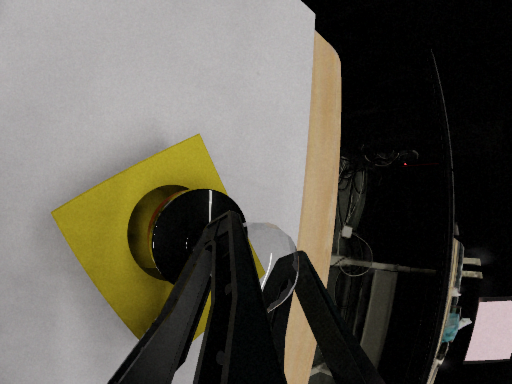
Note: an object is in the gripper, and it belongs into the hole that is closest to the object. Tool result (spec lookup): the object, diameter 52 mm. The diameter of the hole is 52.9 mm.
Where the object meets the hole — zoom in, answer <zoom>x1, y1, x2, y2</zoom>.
<zoom>60, 100, 310, 350</zoom>
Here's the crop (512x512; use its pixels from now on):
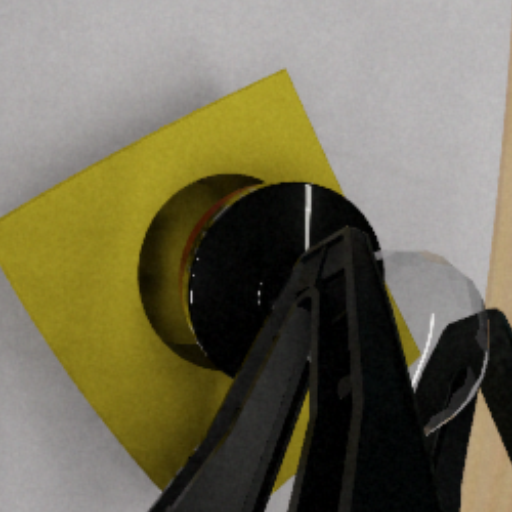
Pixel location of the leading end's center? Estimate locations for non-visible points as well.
(269, 277)
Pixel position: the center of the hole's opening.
(234, 273)
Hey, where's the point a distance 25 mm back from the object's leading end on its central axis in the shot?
(311, 300)
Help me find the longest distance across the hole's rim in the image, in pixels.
198
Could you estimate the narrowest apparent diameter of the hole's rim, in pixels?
179
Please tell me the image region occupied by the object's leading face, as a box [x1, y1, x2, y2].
[178, 183, 349, 365]
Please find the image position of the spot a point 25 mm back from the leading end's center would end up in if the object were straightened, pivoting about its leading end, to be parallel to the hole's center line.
(320, 286)
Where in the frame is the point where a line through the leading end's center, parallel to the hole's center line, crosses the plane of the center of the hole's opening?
(261, 275)
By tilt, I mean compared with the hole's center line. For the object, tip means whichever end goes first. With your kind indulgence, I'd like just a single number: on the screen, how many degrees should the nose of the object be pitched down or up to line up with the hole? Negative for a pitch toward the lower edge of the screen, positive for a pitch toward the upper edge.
-8°
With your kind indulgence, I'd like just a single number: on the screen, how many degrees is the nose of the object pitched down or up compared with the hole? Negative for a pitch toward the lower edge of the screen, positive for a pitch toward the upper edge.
+8°
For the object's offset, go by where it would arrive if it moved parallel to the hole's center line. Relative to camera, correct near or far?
Near
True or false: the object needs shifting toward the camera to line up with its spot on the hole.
True
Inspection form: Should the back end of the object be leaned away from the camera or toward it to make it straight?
The back end should be leaned 3° away from the camera.
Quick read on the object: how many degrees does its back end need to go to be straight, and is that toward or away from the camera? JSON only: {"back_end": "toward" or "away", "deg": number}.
{"back_end": "away", "deg": 3}
